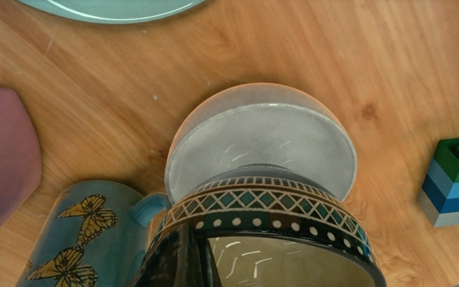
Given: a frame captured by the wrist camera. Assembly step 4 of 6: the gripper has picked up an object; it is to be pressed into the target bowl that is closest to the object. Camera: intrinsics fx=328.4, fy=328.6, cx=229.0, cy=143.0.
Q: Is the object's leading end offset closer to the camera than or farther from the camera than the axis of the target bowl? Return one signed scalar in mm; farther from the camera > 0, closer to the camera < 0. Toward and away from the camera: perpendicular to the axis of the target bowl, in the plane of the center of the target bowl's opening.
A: 0
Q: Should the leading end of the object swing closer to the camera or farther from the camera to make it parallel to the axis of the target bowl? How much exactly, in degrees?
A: 5 deg farther
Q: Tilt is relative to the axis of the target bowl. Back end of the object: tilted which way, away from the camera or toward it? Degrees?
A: Away from the camera, 5°
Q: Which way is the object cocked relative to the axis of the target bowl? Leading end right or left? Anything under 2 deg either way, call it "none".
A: Right
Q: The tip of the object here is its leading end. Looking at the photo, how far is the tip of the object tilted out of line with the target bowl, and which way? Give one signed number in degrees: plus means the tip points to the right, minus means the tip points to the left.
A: 10°
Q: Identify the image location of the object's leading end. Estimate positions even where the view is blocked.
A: [262, 192]
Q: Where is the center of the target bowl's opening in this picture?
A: [261, 185]
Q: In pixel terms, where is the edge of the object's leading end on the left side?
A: [218, 193]
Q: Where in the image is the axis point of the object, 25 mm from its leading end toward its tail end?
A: [261, 229]
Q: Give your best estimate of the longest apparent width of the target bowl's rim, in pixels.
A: 186
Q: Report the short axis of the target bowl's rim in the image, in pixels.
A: 129
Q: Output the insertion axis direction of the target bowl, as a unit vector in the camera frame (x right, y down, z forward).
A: [-0.05, -0.62, 0.78]
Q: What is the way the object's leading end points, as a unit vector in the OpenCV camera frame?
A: [0.11, -0.70, 0.70]
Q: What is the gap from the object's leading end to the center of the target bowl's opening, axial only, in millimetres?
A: 6
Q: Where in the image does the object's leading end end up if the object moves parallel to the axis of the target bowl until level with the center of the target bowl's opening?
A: [261, 184]
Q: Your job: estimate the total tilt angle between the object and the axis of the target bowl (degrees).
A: 11
